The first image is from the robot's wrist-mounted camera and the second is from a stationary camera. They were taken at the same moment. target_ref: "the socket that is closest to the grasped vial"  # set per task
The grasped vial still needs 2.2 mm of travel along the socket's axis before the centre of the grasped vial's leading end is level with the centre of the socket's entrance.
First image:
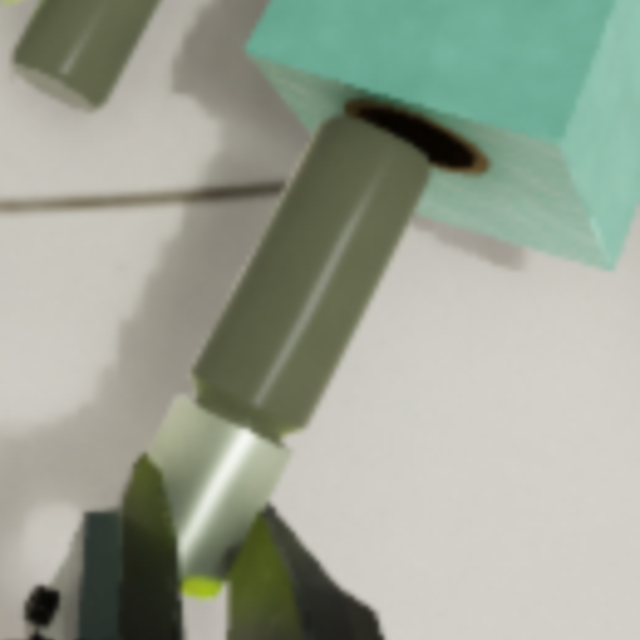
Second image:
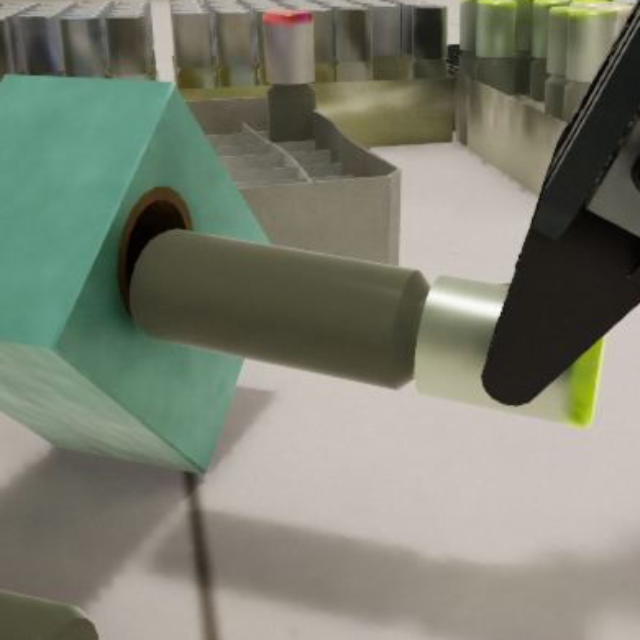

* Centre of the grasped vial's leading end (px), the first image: (380, 141)
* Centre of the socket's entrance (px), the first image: (416, 138)
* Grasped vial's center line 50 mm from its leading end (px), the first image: (238, 418)
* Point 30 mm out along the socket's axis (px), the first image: (338, 307)
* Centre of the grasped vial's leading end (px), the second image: (157, 282)
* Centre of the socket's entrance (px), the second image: (158, 255)
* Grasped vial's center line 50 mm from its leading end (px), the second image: (427, 333)
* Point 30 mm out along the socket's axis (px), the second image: (310, 272)
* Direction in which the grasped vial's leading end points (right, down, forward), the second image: [-0.95, -0.14, 0.28]
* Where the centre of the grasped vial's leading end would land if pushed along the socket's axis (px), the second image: (146, 281)
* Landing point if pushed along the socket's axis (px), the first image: (385, 129)
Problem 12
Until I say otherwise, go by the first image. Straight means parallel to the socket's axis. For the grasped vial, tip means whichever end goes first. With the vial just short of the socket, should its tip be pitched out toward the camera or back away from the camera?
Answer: Back away from the camera
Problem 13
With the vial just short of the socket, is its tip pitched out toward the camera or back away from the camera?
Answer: Out toward the camera
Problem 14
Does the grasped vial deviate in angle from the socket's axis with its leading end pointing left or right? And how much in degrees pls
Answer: Right, 1°
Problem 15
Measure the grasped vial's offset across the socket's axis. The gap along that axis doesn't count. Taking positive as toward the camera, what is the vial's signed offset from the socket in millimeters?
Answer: -2.0 mm
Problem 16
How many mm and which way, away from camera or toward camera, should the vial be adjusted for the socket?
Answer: 2.0 mm toward the camera.
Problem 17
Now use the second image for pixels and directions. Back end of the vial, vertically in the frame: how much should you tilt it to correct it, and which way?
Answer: 3°, up
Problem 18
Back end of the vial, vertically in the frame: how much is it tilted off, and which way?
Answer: 3°, down
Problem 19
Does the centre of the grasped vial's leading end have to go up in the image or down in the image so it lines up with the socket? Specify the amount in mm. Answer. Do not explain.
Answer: Up, 4.7 mm
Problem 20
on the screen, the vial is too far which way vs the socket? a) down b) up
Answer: a
